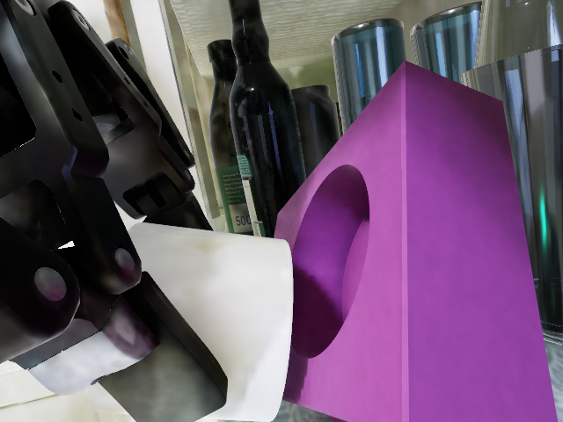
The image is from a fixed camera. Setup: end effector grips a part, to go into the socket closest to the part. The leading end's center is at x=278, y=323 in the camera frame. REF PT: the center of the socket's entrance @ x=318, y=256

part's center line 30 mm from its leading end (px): x=188, y=315
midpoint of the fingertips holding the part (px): x=213, y=338
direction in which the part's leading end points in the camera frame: [0.98, 0.13, 0.12]
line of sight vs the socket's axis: 69.3 deg
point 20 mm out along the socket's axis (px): x=259, y=240
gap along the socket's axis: 4.5 mm
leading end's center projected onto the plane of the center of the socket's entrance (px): x=290, y=326
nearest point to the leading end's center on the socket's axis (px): x=305, y=252
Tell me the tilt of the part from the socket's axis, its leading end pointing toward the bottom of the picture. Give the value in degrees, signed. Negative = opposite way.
-6.8
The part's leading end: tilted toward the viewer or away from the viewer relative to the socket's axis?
toward
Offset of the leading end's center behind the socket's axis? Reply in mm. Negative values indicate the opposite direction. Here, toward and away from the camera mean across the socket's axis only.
+13.5
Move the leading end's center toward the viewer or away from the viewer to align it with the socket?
toward
